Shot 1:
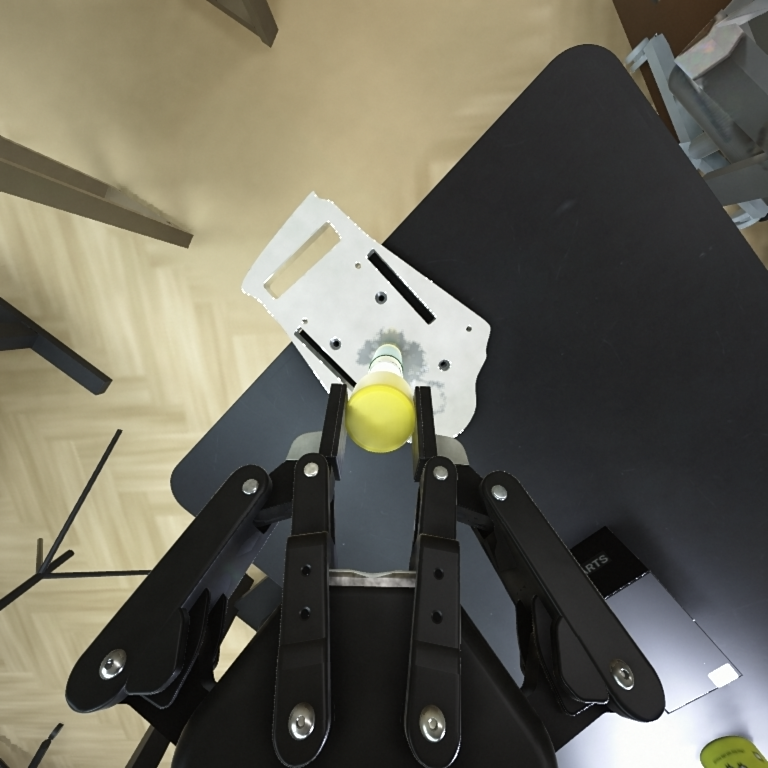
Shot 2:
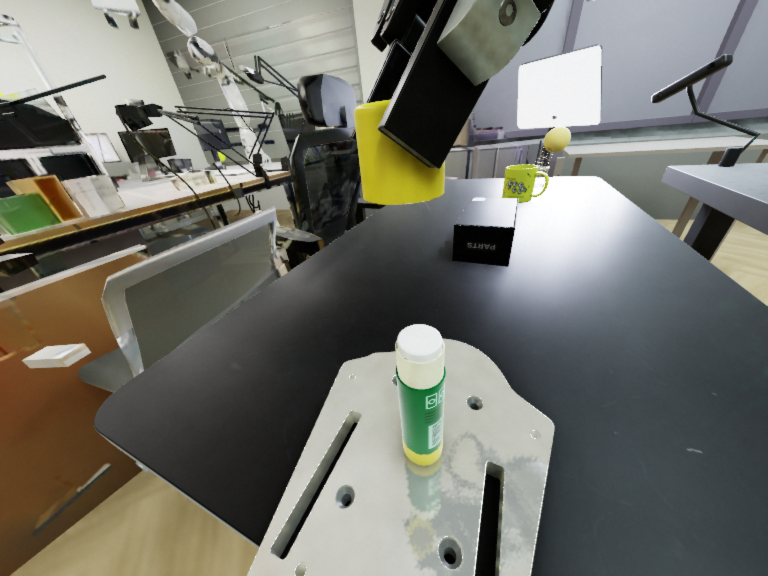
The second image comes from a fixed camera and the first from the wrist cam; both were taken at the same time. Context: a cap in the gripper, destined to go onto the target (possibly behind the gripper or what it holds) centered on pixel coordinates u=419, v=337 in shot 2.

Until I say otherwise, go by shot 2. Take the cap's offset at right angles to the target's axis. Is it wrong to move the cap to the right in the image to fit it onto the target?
No

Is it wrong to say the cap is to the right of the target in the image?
Yes

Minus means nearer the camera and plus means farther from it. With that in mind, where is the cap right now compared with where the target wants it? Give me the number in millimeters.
-1.3 mm

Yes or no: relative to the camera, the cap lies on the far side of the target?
No
